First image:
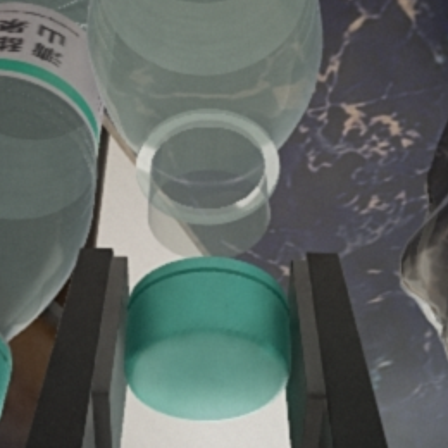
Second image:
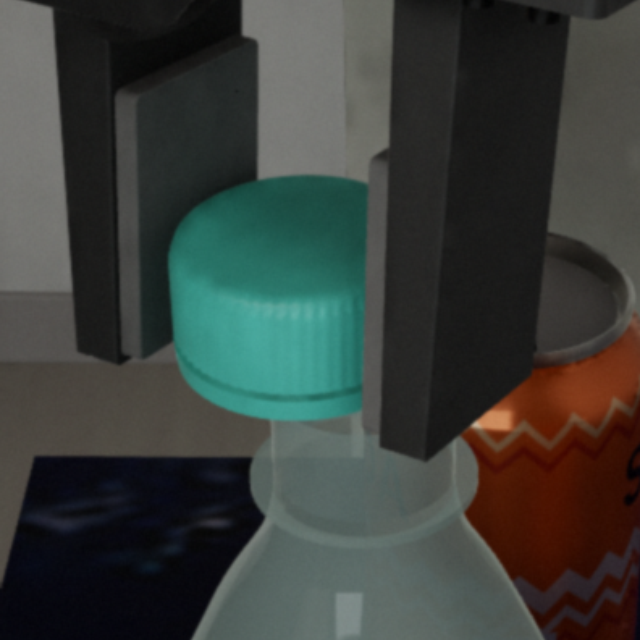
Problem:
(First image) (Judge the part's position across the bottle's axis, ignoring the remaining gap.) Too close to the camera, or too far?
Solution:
Too far.
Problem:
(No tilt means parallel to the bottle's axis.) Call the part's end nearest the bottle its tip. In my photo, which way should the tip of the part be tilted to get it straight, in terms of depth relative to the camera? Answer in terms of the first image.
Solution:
Away from the camera
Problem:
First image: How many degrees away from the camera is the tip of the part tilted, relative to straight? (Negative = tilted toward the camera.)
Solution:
-3°
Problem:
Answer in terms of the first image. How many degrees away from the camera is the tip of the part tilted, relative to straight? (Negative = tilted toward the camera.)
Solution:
-3°
